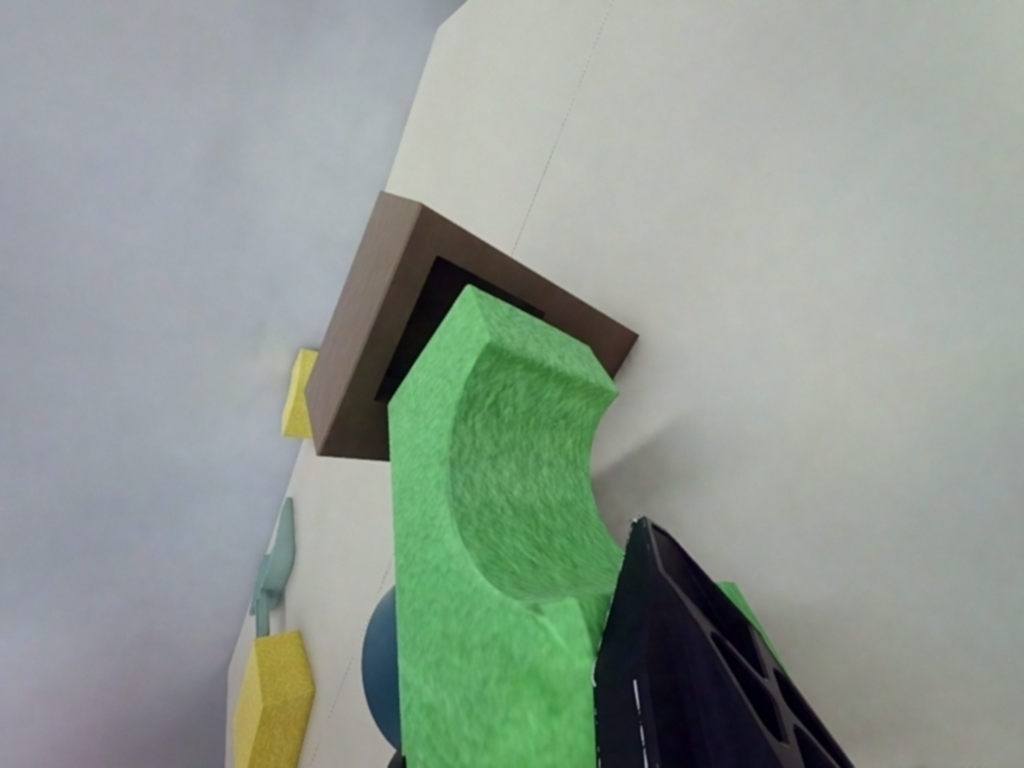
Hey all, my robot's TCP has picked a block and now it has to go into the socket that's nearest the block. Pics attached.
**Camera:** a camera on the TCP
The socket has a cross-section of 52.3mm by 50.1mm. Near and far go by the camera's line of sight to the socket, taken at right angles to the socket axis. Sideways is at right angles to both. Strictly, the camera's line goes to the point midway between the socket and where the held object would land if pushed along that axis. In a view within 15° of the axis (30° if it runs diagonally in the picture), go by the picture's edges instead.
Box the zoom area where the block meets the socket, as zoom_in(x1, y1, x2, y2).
zoom_in(300, 110, 900, 710)
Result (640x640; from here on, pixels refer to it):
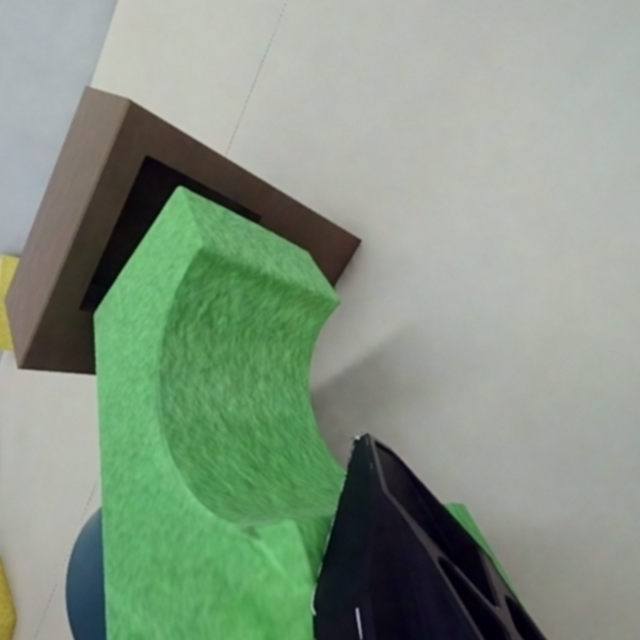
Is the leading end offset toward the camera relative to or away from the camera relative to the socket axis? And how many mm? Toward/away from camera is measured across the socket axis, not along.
0 mm
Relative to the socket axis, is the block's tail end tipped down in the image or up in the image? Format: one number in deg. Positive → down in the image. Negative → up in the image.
21
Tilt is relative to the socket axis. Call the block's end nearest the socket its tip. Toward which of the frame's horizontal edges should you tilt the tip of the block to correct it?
Toward the bottom edge
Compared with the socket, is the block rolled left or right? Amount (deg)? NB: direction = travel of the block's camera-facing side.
left, 1 deg
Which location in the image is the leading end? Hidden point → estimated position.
(202, 280)
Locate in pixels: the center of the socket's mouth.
(177, 258)
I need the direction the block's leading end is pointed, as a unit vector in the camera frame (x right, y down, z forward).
[-0.25, -0.70, 0.66]
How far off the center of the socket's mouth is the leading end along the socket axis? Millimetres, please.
17 mm
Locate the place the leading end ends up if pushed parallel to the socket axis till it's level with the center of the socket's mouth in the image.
(179, 258)
